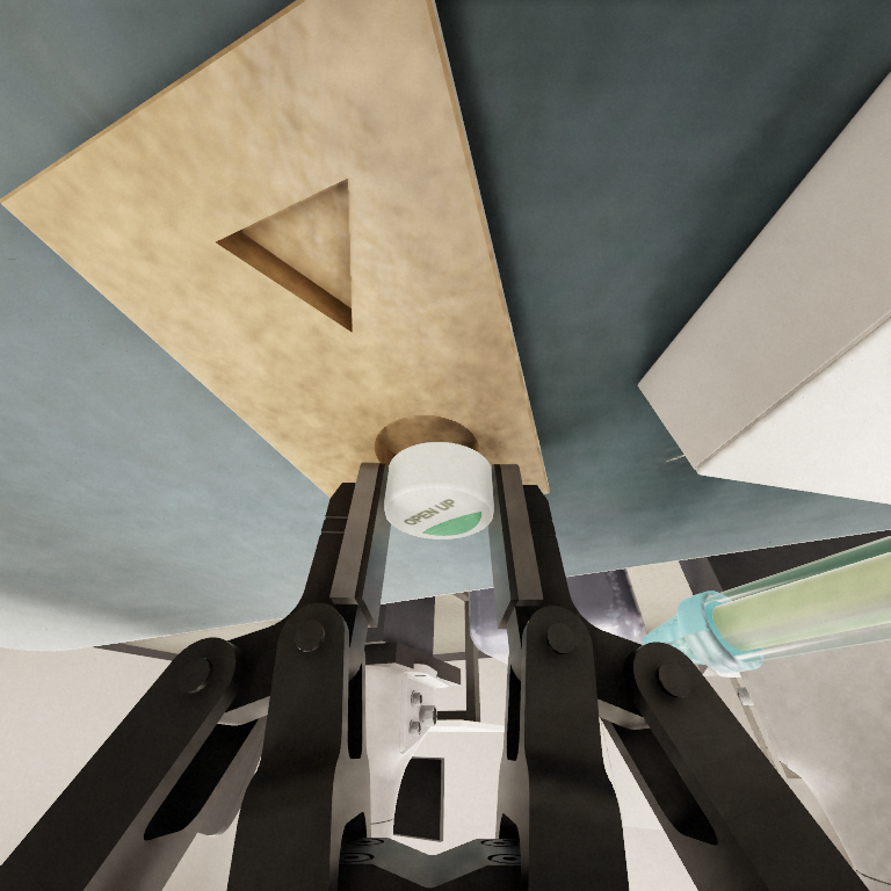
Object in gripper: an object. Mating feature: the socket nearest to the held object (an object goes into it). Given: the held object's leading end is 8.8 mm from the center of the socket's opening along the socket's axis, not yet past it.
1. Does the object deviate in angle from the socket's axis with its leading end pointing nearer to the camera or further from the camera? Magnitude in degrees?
Nearer, 1°
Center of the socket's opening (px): (427, 452)
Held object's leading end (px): (440, 474)
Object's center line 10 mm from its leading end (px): (439, 504)
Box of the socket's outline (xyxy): [374, 415, 479, 482]
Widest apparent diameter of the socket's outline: 105 px
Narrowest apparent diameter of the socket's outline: 67 px
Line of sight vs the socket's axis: 50°
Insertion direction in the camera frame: [0.02, -0.76, 0.65]
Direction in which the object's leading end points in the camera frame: [0.02, -0.77, 0.64]
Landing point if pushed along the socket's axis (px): (441, 452)
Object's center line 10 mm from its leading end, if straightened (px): (439, 503)
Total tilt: 1°
